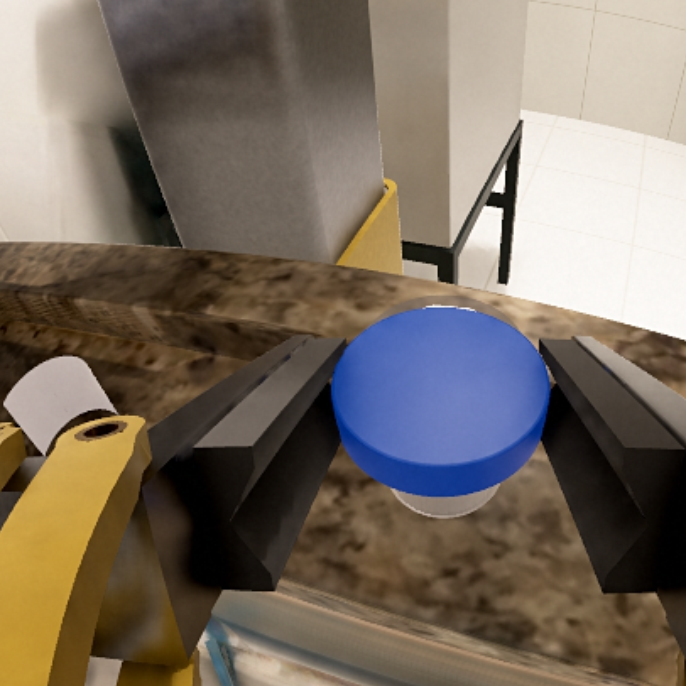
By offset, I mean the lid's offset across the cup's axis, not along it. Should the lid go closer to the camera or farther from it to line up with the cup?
Farther
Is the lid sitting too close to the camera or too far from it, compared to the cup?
Too close
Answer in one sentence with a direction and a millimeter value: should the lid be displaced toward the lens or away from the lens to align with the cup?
It should be displaced 23.6 mm away from the lens.
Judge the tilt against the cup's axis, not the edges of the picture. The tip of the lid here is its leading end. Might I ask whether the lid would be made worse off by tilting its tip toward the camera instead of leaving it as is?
Yes
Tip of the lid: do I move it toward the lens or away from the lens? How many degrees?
Away from the lens, 3°
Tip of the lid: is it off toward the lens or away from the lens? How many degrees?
Toward the lens, 3°
